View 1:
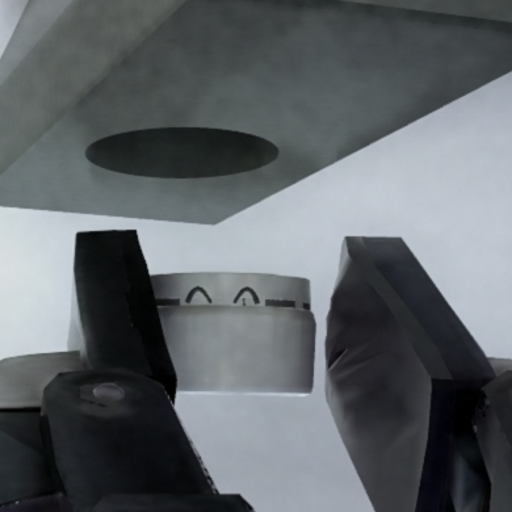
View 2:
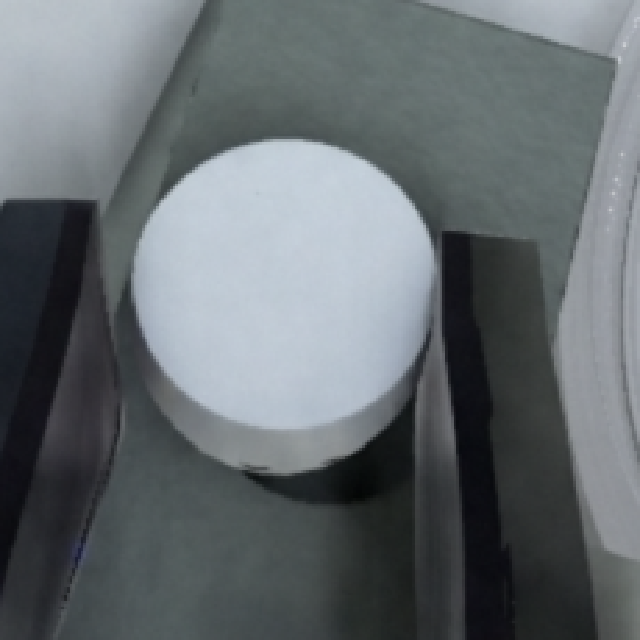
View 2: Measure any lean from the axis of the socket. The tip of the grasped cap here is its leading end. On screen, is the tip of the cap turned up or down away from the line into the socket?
down
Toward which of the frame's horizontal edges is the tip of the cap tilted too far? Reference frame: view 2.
Toward the bottom edge
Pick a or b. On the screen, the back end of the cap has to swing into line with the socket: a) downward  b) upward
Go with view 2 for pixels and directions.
a
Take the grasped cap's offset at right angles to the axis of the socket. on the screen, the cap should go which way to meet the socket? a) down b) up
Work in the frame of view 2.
b
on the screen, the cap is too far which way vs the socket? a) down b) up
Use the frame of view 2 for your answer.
a
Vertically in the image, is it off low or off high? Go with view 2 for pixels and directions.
Low
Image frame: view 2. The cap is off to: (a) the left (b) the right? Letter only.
a
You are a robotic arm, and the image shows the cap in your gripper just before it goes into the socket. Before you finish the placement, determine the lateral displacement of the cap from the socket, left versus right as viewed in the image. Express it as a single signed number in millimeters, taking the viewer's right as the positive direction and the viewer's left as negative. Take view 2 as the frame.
-4.6 mm
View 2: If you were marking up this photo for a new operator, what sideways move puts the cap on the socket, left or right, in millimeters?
Right, 4.6 mm
